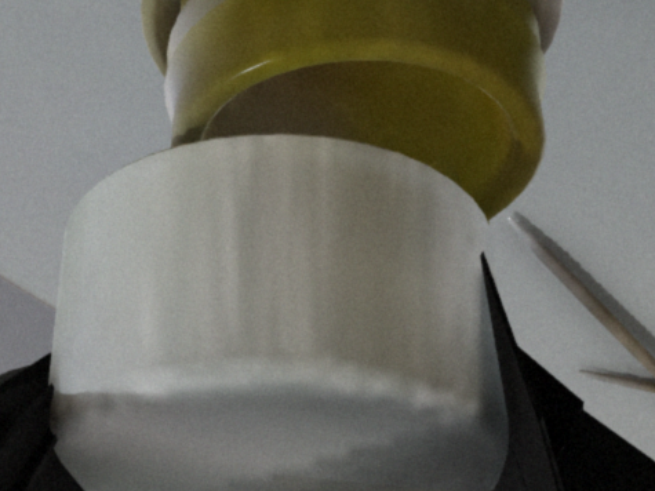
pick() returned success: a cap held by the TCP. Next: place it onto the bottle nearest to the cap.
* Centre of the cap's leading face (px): (275, 252)
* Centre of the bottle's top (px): (364, 175)
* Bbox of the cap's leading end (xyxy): [65, 130, 489, 343]
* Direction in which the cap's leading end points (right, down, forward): [0.04, -0.80, 0.59]
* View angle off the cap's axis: 61°
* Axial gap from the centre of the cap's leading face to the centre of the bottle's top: 2.0 mm
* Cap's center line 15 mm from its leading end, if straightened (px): (275, 448)
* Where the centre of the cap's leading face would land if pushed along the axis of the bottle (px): (275, 230)
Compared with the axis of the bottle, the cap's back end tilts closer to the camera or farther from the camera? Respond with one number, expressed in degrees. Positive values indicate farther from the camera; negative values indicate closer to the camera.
+1
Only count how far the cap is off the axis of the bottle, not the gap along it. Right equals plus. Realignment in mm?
6.6 mm
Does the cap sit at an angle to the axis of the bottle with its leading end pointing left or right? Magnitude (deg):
0°
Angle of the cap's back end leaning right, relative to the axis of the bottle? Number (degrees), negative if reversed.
0
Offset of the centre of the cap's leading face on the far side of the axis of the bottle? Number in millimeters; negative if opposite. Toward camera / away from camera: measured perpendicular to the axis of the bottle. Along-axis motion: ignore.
+7.0
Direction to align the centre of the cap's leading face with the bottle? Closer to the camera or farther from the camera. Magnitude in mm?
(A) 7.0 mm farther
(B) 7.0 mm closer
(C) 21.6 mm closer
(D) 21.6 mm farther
B
